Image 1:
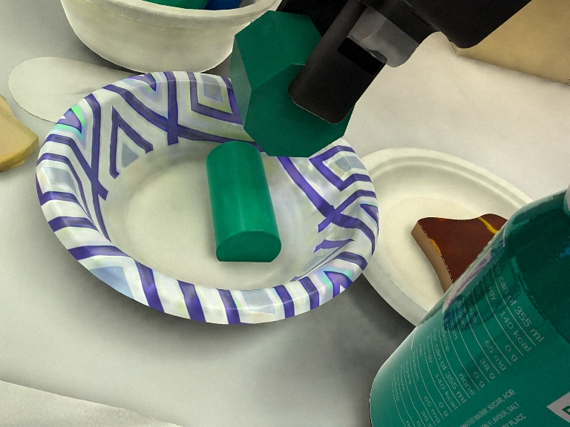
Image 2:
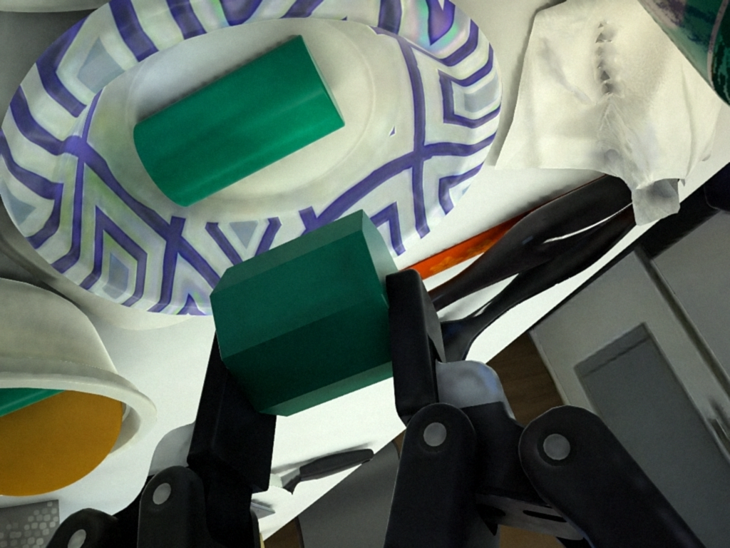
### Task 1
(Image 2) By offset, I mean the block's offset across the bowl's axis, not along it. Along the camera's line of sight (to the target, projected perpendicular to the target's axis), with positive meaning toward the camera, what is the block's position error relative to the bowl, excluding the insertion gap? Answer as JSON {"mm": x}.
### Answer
{"mm": 16.1}
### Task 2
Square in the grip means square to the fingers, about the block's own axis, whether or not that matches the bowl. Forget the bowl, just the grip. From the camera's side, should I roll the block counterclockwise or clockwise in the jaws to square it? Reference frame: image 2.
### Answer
counterclockwise
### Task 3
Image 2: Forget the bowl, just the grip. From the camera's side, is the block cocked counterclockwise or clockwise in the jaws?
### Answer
clockwise
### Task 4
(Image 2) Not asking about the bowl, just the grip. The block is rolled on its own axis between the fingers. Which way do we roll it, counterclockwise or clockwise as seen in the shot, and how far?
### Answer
Counterclockwise, 1.7°
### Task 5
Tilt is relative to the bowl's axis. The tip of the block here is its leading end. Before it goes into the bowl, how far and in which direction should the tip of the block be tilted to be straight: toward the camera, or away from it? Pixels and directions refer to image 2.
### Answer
3.2° away from the camera
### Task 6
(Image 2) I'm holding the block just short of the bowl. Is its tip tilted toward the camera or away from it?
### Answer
Toward the camera.
